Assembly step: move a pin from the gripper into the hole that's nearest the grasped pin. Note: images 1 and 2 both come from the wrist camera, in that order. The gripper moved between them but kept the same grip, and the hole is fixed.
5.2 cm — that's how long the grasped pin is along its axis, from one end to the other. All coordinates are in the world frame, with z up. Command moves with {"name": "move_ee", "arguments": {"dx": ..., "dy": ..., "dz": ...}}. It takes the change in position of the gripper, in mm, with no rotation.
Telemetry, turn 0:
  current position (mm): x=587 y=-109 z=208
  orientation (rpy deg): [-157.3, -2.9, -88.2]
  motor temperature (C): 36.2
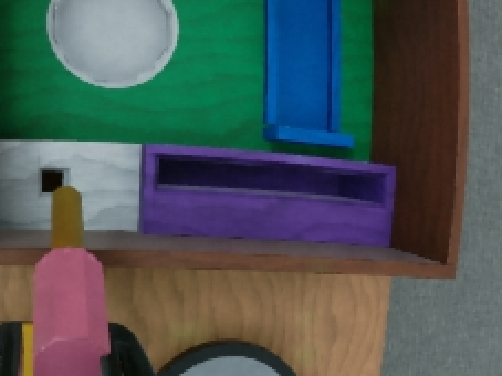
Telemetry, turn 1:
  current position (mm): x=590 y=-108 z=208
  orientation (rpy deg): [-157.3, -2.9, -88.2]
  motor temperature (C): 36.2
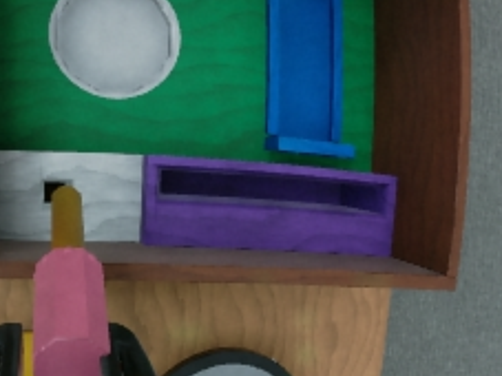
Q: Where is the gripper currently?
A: x=590 y=-108 z=208
